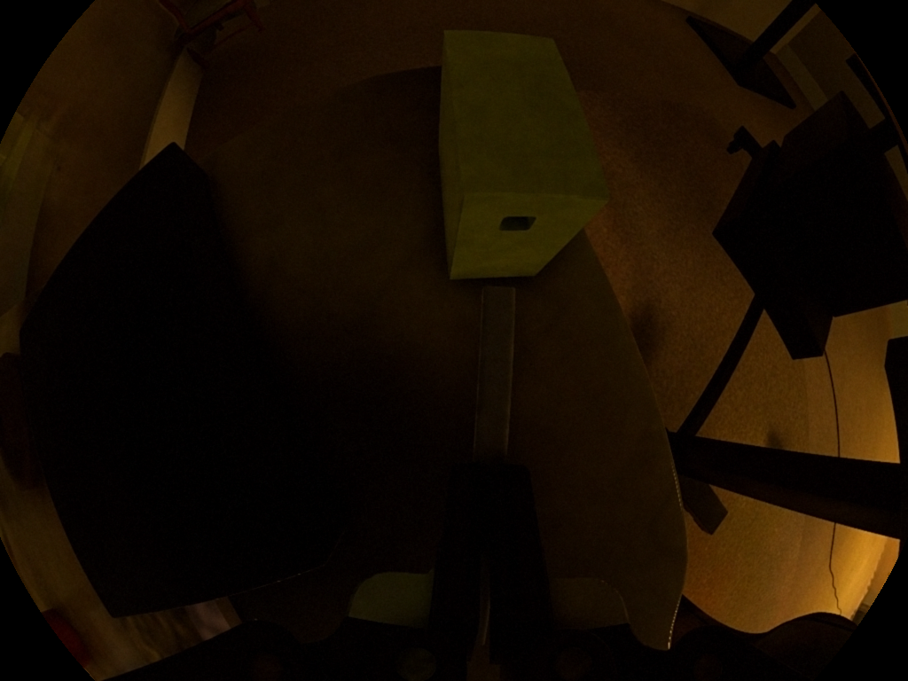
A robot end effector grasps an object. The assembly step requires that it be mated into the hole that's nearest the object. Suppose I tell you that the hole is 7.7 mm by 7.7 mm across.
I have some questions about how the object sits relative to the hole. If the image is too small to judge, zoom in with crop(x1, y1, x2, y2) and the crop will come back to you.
crop(410, 120, 720, 430)
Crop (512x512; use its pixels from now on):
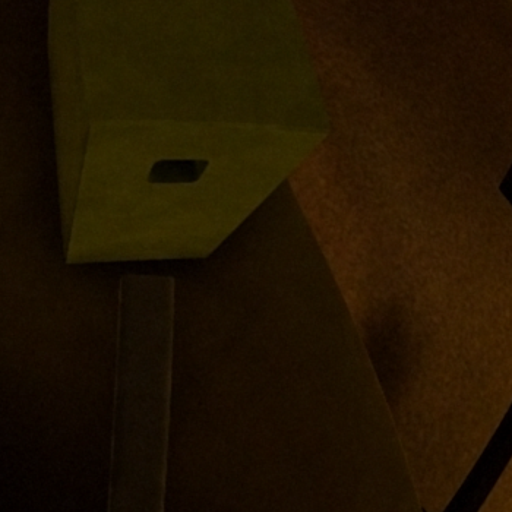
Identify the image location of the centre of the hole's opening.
(176, 171)
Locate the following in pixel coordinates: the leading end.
(146, 281)
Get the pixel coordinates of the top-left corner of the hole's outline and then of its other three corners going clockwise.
(155, 159), (211, 160), (196, 183), (144, 183)
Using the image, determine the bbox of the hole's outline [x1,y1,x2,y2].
[144, 159, 211, 183]
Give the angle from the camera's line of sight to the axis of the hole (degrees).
66°
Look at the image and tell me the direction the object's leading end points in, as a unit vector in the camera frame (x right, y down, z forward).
[0.06, -1.00, 0.08]
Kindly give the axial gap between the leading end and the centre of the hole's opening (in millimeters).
14.6 mm
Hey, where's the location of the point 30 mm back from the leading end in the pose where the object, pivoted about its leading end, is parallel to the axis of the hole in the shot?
(165, 504)
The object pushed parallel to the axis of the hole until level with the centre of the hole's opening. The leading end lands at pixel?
(135, 182)
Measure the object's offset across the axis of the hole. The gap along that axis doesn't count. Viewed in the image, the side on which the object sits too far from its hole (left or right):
Left
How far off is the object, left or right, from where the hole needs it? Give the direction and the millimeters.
6.0 mm left
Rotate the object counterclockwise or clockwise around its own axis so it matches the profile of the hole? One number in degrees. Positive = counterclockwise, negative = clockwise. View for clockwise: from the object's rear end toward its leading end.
-5
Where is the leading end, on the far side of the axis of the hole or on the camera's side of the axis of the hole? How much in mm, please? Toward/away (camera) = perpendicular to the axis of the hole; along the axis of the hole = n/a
Far side, 2.1 mm
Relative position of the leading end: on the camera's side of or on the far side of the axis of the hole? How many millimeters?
Far side, 2.1 mm
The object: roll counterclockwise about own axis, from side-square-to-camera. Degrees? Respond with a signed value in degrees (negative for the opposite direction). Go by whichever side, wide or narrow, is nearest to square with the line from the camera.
-6
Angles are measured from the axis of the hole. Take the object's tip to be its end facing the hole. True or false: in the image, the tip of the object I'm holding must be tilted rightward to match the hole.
False
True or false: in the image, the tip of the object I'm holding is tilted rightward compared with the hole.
True
